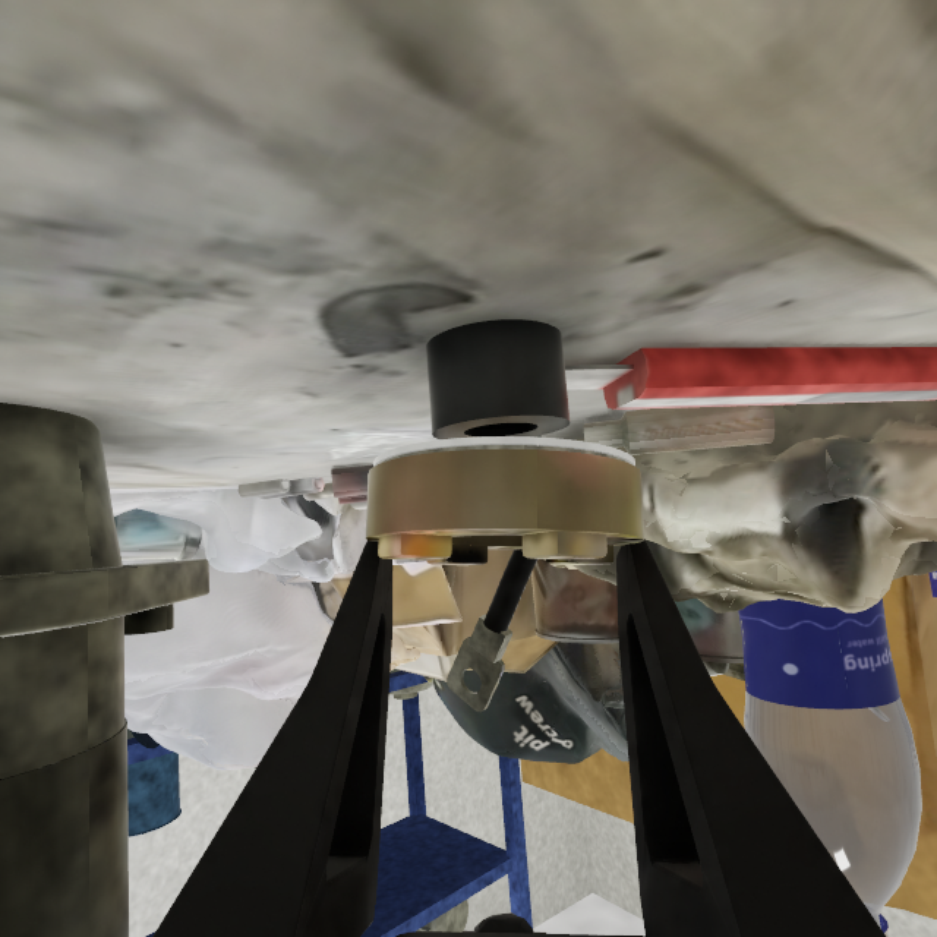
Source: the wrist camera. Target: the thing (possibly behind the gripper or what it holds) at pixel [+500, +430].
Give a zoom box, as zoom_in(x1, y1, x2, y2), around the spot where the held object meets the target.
zoom_in(240, 380, 730, 870)
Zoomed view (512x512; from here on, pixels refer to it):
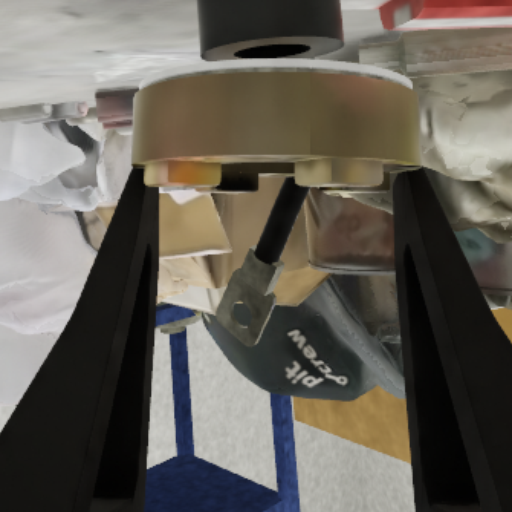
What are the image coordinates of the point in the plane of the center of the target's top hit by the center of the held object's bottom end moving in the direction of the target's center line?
(271, 60)
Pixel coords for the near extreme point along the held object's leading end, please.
(272, 58)
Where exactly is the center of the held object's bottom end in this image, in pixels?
(274, 90)
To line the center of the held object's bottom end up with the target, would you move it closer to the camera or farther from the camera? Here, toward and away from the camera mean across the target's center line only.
Closer
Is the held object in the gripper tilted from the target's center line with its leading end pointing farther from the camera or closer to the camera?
Farther
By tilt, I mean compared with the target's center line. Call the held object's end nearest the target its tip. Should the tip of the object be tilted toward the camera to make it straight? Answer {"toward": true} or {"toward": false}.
{"toward": true}
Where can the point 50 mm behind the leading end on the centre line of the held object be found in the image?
(274, 364)
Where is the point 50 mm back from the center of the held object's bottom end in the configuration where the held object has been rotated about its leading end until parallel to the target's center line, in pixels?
(296, 358)
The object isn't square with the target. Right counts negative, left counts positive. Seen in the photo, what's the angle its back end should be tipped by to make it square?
-5°
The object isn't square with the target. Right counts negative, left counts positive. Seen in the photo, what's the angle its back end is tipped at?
5°
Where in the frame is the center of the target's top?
(272, 51)
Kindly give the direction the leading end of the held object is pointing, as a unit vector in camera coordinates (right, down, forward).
[0.01, -0.98, 0.19]
